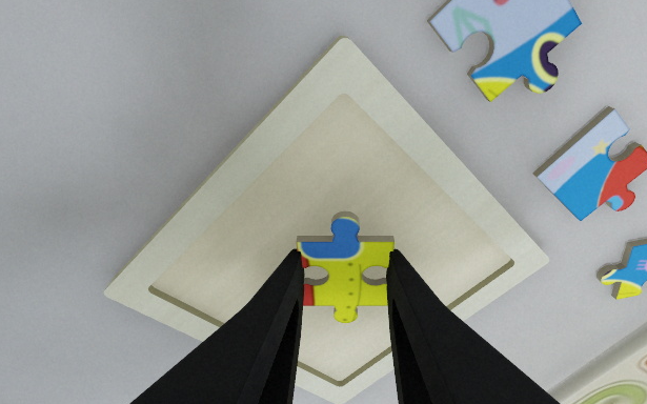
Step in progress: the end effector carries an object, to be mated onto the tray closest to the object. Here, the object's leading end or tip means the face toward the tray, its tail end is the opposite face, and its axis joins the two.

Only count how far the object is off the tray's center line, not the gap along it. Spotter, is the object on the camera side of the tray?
Yes

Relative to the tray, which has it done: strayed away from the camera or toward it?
toward

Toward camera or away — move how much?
4.8 mm away from the camera.

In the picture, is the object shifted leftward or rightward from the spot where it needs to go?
It's shifted rightward.

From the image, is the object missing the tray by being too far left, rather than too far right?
No

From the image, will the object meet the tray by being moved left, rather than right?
Yes

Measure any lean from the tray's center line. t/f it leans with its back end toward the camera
false

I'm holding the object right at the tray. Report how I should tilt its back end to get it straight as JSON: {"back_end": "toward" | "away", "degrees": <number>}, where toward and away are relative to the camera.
{"back_end": "toward", "degrees": 3}

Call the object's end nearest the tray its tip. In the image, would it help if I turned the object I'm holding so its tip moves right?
No

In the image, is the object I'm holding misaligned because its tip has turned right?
Yes

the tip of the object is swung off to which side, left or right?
right
